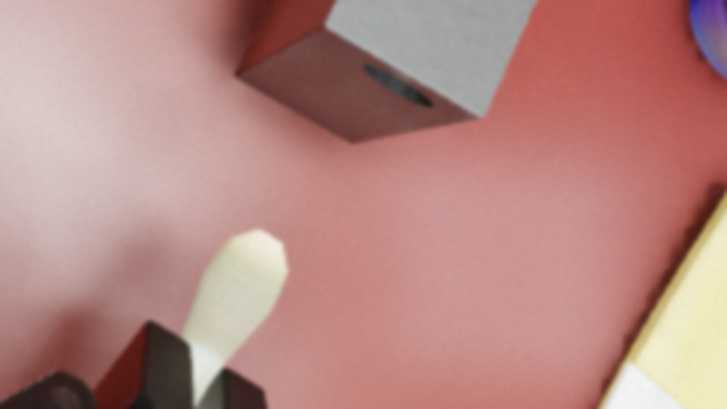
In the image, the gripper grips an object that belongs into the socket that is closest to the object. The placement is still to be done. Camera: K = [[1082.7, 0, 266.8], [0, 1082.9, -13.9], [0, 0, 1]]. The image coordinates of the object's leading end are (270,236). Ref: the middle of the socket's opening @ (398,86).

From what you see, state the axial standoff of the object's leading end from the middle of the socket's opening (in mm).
27.0 mm
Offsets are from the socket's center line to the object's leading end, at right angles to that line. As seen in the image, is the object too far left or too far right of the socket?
Too far left
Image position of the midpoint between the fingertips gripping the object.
(169,389)
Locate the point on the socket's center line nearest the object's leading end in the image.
(316,256)
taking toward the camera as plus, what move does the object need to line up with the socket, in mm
+4.2 mm
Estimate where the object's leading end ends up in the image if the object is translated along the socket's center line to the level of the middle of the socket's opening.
(352,72)
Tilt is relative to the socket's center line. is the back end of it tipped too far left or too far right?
left
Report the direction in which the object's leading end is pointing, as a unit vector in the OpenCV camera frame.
[0.52, -0.83, 0.18]
